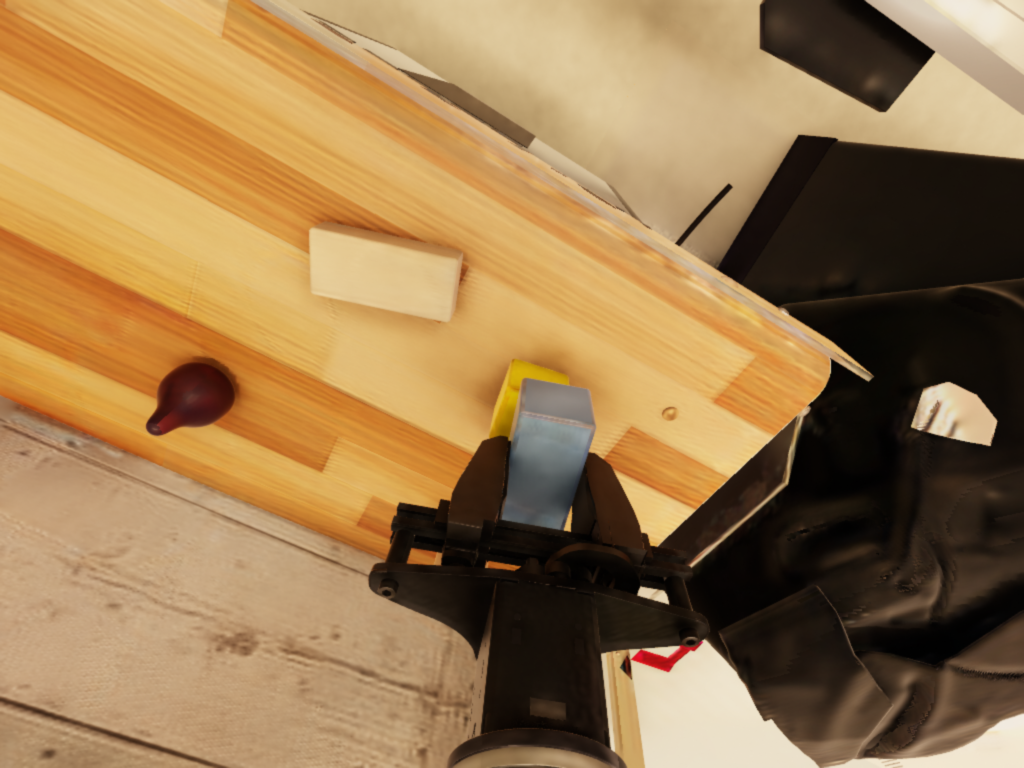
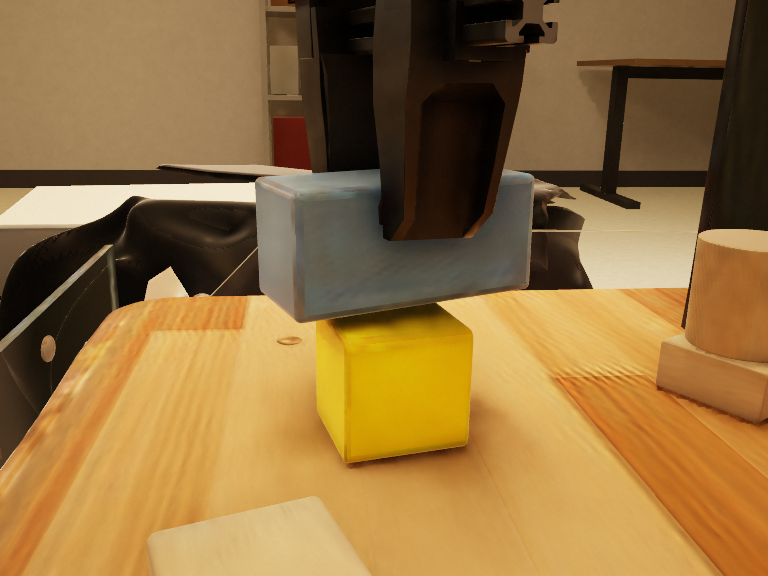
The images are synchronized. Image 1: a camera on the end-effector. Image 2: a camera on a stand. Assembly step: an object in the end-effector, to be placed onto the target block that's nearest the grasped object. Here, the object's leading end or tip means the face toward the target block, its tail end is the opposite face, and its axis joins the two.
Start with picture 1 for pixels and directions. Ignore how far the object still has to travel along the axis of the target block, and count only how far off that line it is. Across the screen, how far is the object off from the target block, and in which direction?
6.5 mm to the right
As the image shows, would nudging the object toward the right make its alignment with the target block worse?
Yes
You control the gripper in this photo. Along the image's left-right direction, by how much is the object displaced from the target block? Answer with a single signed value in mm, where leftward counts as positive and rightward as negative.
-6.5 mm
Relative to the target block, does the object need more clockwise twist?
Yes.
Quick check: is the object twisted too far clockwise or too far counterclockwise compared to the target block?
counterclockwise
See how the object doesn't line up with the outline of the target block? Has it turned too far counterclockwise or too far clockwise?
counterclockwise
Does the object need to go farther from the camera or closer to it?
Closer to the camera, by 5.6 mm.
